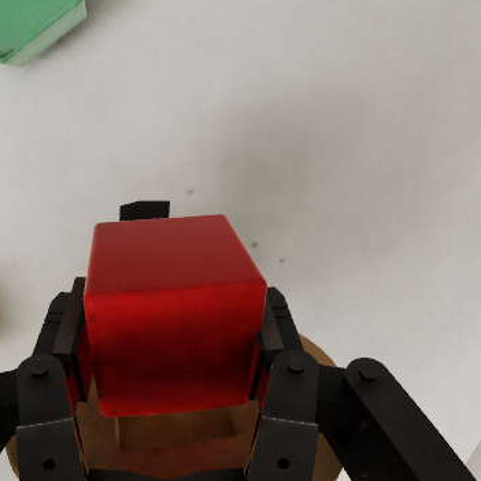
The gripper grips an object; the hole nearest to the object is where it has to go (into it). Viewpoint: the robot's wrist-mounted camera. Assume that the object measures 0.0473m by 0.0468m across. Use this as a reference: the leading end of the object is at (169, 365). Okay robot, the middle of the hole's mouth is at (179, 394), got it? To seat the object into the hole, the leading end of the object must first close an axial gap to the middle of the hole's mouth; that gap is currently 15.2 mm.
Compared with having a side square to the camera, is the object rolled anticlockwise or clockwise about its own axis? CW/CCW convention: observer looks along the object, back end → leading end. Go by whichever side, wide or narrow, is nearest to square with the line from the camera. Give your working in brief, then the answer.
Across its leading end, its midline runs from (103, 369) to (233, 358)
Square to the camera, that would run from (104, 365) to (235, 362)
So it's rolled about 6° anticlockwise
Answer: Anticlockwise
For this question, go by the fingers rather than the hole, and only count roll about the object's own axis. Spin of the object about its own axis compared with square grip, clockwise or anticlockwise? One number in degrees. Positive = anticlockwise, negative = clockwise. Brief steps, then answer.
Across its leading end, its midline runs from (103, 369) to (233, 358)
Square in the fingers, that would run from (104, 365) to (234, 362)
So it's rolled about 5° anticlockwise
Answer: +5
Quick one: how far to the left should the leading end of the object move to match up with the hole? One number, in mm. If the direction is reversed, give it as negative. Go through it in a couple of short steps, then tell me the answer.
Leading end at (169, 365), hole at (179, 394)
Gap along the axis ≈ 15.2 mm
Pushed straight in, it lands at (169, 395)
Its miss has a component of 9.7 px to the left
Scale that way ≈ 2.7 px/mm
Offset = 9.7 / 2.7 = 3.6 mm
Answer: -3.6
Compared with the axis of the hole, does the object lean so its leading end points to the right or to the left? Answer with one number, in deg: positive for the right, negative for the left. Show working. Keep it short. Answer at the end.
Leading end at (169, 365)
30 mm back along its center line: (169, 296)
If it were straight, that would be at (167, 293)
The difference has a component of 1.2 px to the right
At about 3.18 px/mm, that's 1.2 / 3.18 = 0.4 mm
Its back end leans asin(0.4 / 30) = 1° that way, so its leading end points to the left
Answer: -1
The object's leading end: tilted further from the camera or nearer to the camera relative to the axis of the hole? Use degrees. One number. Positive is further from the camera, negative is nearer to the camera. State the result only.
+4
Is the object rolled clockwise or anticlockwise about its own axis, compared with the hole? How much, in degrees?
3 deg clockwise
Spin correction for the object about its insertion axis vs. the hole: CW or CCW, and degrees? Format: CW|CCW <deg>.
CCW 3
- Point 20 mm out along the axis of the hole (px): (179, 354)
